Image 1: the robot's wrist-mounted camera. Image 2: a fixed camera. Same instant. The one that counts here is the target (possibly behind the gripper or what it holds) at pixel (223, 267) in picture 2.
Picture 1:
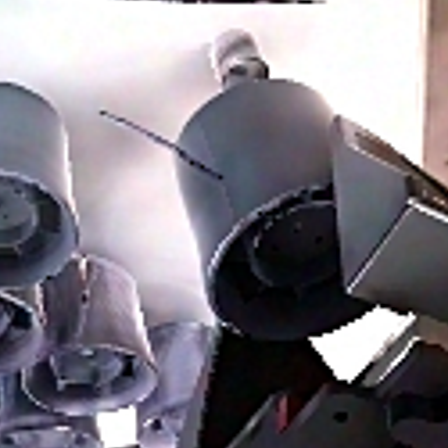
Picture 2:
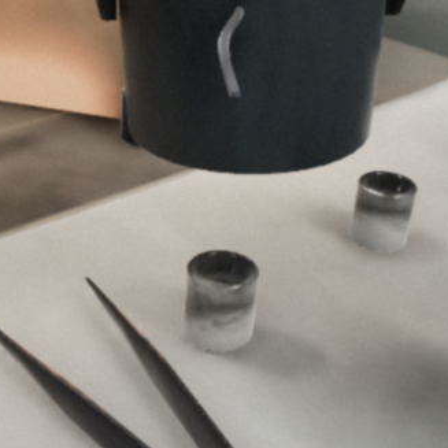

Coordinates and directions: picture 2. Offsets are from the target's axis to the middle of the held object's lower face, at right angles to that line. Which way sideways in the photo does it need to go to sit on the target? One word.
left

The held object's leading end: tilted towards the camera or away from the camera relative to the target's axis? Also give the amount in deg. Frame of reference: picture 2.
Away, 0.5°

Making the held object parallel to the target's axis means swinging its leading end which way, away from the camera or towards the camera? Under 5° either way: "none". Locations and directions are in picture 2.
none

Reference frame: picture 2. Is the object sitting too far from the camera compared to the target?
No

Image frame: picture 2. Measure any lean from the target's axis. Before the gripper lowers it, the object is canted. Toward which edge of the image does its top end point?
Left
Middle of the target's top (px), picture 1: (245, 79)
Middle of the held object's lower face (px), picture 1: (259, 153)
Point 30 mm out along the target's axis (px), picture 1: (267, 133)
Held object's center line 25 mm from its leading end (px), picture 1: (286, 206)
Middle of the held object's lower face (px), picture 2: (249, 122)
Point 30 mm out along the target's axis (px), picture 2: (234, 154)
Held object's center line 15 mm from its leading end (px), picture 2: (250, 54)
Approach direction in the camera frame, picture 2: [-0.08, 0.85, 0.52]
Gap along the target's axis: 39.9 mm
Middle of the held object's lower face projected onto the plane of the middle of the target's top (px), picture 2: (232, 278)
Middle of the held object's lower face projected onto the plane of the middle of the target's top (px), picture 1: (230, 78)
